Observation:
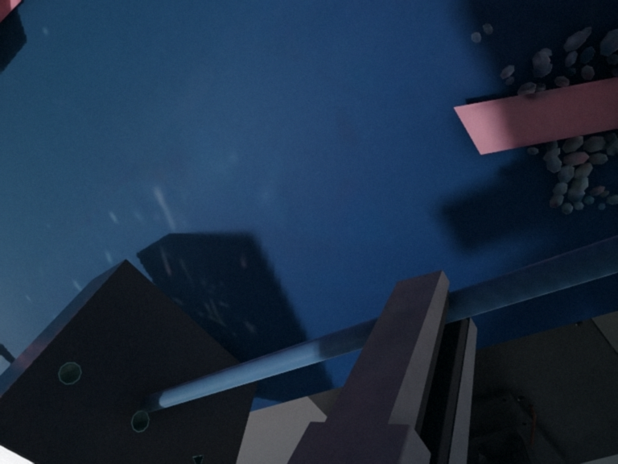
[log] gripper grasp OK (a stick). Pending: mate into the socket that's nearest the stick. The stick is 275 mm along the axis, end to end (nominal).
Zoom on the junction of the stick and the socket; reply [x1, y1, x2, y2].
[110, 350, 210, 450]
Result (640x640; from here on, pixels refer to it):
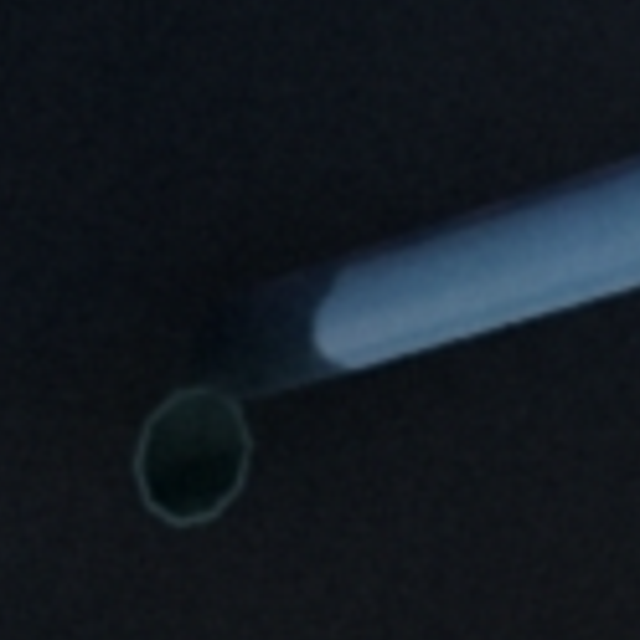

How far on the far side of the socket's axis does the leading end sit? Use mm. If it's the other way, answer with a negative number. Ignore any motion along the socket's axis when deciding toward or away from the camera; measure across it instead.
+2

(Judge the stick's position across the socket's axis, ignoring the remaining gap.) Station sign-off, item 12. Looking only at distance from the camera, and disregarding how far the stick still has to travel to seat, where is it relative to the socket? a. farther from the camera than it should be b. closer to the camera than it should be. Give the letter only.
a

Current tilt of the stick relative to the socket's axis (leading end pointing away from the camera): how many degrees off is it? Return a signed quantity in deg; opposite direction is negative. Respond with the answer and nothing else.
+5

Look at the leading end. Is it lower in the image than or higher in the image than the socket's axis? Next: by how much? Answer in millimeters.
higher, 6 mm
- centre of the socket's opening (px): [194, 455]
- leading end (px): [239, 346]
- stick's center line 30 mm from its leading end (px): [508, 261]
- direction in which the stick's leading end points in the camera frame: [-0.78, 0.41, 0.47]
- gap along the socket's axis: 3 mm
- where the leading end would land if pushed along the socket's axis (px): [214, 355]
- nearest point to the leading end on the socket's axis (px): [219, 447]
